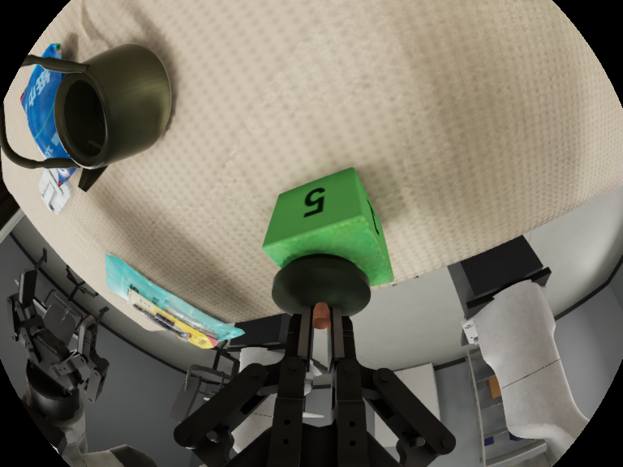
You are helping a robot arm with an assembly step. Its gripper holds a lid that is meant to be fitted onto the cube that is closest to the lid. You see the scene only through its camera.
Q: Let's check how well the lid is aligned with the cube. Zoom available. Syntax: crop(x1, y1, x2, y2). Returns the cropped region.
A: crop(180, 50, 460, 330)
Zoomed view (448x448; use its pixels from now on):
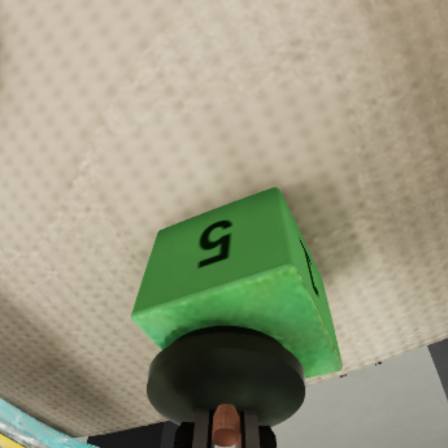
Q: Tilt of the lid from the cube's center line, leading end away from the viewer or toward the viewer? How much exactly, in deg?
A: 0°
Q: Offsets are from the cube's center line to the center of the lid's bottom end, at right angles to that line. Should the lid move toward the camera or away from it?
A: toward
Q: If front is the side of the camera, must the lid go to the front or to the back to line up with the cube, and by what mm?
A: To the front, 12.9 mm.
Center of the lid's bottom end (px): [226, 370]
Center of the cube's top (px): [244, 348]
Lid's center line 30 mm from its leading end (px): [224, 431]
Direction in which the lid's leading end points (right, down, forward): [0.05, -0.66, 0.75]
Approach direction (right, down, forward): [0.06, -0.66, 0.75]
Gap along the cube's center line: 1.9 mm
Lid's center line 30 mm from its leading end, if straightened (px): [223, 431]
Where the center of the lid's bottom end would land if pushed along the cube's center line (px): [226, 366]
